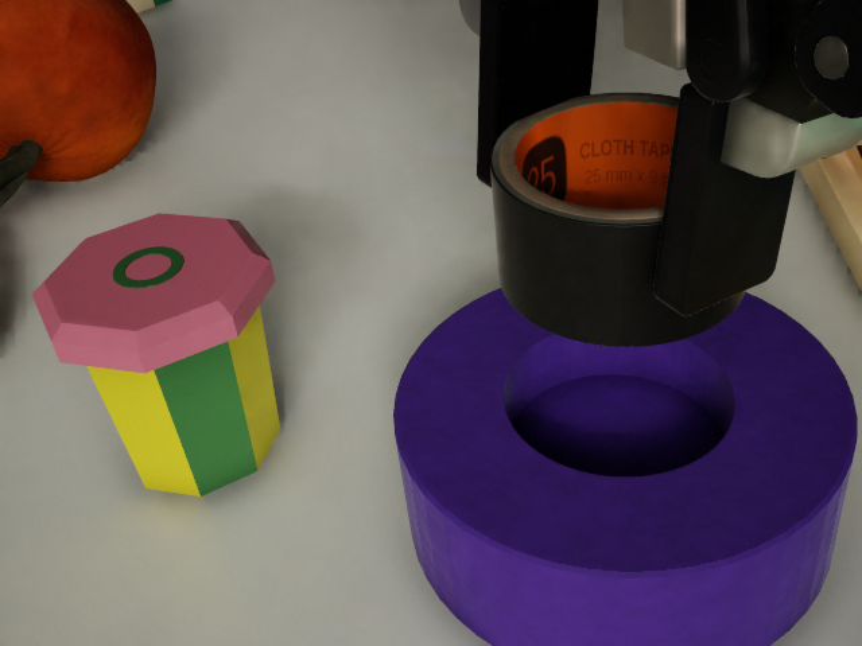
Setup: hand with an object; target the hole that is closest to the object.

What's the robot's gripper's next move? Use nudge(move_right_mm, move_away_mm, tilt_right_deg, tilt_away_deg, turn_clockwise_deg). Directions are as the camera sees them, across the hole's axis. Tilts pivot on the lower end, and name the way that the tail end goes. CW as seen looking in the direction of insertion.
nudge(-0.4, 0.2, 0, 1, 0)
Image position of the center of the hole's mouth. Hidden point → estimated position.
x=616, y=393
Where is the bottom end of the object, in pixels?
x=620, y=270
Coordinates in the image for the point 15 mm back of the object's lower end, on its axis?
x=621, y=203
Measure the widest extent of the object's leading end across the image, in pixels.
249
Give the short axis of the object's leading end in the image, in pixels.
144
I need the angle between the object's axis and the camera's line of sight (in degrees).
54
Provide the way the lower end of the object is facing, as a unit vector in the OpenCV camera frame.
[0.10, 0.78, 0.62]
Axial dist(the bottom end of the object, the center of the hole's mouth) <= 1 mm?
no
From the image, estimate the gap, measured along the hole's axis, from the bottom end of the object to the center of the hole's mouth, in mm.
31.6
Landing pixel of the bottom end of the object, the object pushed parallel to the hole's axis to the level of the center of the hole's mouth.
x=618, y=394
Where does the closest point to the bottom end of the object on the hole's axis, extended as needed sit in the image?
x=618, y=269
